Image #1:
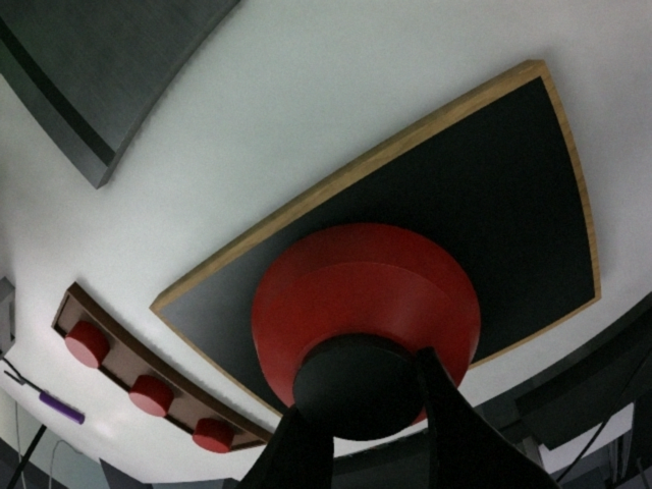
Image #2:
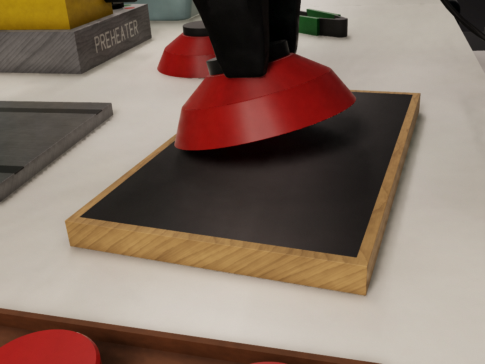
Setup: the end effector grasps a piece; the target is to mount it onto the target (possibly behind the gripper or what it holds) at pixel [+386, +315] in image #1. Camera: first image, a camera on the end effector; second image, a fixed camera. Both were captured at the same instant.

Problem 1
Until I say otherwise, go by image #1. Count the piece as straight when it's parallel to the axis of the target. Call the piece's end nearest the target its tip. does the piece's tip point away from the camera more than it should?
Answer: yes
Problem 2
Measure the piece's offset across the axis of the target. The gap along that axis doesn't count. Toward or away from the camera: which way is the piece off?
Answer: Toward the camera
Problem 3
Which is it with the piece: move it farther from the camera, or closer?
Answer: Move it farther from the camera, 2.0 mm.
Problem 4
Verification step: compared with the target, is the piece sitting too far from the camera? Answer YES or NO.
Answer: NO
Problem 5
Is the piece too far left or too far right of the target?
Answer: left
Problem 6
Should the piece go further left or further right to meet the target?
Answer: right
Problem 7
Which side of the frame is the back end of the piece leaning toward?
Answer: Left
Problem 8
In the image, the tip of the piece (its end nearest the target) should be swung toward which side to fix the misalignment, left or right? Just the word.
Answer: left
